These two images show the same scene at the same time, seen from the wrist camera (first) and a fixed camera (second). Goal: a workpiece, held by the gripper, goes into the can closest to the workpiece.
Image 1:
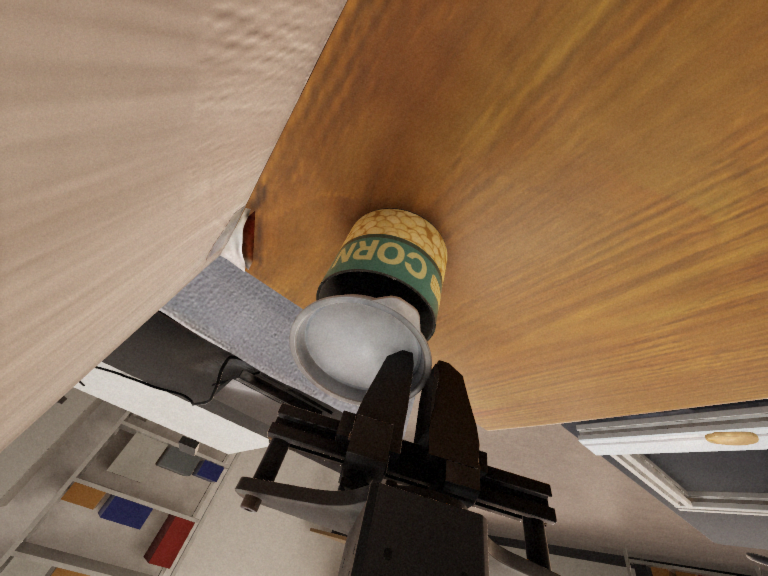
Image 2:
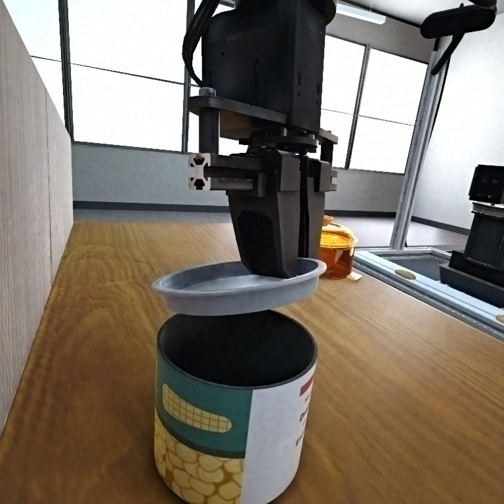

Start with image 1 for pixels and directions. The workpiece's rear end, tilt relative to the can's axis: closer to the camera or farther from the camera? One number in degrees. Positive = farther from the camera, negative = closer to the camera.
-15
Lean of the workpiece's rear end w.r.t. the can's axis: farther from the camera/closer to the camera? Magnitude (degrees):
Closer, 15°
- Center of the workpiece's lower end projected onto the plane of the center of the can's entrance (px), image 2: x=237, y=336
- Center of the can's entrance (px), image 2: x=238, y=336
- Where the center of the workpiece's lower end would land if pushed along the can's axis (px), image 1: x=373, y=315
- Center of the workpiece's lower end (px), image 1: x=362, y=346
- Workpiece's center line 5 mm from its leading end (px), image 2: x=240, y=280
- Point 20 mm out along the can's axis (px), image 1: x=362, y=347
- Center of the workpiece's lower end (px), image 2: x=241, y=292
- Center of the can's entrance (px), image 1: x=374, y=315
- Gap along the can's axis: 19.6 mm
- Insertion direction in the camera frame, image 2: [-0.10, 0.96, 0.27]
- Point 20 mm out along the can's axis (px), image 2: x=242, y=291
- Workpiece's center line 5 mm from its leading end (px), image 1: x=359, y=353
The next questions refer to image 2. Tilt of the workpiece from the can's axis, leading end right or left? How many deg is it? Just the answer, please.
Right, 12°
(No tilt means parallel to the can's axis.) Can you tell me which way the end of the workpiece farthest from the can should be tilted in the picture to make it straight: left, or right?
Right
